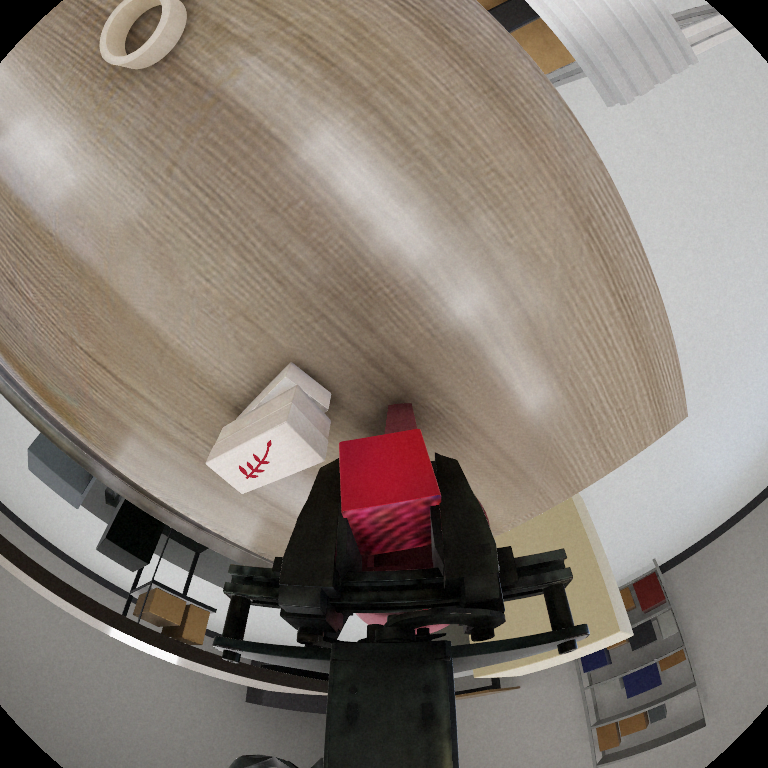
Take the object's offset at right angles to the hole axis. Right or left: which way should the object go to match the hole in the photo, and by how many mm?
Right, 4 mm

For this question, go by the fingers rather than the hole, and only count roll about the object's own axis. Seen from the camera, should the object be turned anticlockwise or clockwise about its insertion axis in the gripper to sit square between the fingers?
Clockwise

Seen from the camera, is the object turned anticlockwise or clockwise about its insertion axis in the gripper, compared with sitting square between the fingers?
Anticlockwise

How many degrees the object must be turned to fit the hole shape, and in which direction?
8° clockwise

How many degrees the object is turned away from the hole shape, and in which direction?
8° counterclockwise
